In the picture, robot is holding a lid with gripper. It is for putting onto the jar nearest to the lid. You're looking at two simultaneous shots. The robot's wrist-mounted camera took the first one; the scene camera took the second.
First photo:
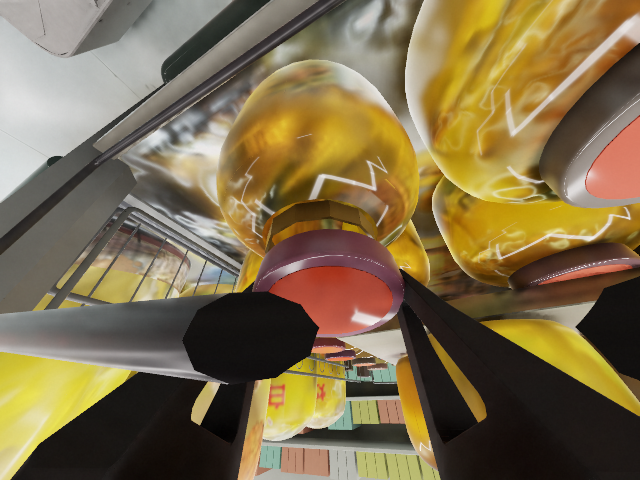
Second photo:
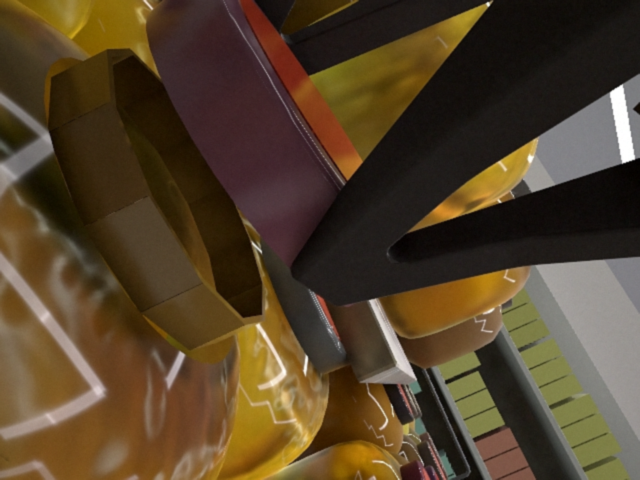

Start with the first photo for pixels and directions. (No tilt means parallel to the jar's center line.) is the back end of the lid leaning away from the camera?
no
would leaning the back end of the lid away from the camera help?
yes
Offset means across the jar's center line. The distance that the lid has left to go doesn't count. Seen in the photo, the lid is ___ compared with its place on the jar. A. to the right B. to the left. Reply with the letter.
A
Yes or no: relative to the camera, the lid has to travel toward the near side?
Yes
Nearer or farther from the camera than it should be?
farther
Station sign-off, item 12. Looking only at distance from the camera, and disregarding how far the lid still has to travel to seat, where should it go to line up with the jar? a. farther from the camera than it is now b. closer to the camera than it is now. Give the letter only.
b
